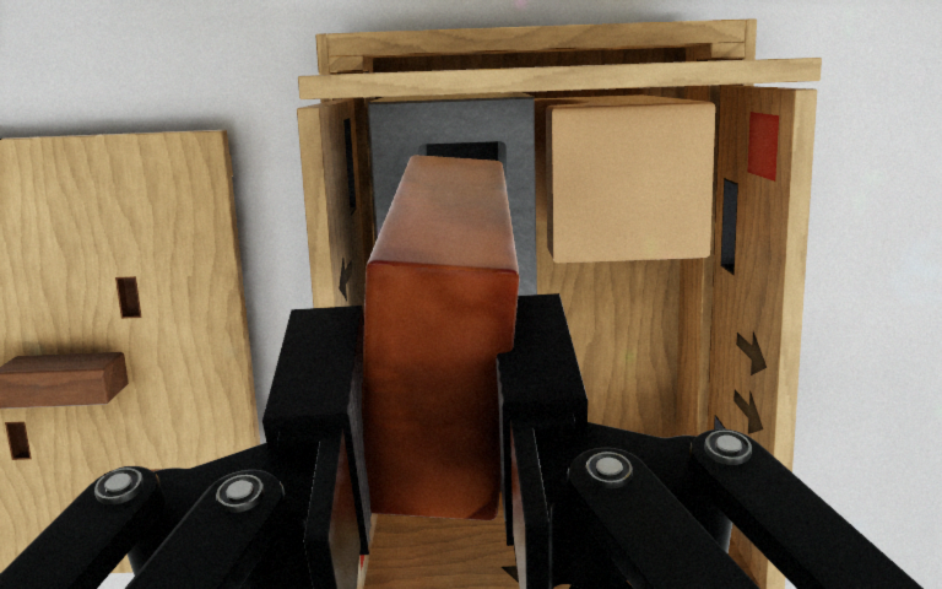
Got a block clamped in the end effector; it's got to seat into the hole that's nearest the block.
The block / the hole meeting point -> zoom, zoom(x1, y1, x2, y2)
zoom(150, 90, 620, 560)
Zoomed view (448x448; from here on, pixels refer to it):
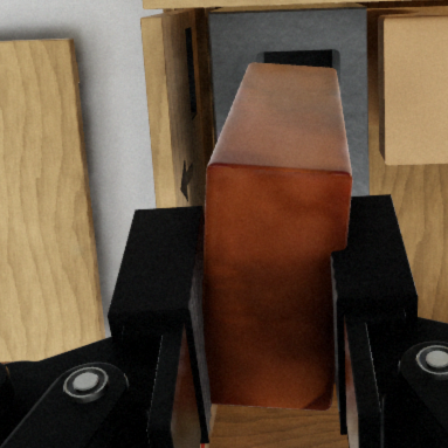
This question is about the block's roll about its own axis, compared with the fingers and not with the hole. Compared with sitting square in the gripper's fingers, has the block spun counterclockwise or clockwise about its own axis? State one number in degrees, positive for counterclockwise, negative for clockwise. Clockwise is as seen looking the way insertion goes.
-7
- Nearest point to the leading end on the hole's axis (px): (301, 144)
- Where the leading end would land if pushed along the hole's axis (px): (288, 128)
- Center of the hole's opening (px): (300, 127)
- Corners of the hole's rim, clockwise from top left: (255, 52), (339, 49), (343, 198), (263, 201)
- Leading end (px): (287, 145)
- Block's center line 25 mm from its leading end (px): (282, 192)
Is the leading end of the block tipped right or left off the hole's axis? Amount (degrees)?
1° right
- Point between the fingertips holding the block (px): (267, 260)
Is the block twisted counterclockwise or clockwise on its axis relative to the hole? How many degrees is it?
6° clockwise
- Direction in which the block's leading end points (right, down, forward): [0.01, -0.33, 0.94]
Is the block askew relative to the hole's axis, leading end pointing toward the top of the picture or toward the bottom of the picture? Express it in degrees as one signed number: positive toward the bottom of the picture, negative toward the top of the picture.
-5
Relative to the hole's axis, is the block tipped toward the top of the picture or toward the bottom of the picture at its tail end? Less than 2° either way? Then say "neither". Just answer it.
Down
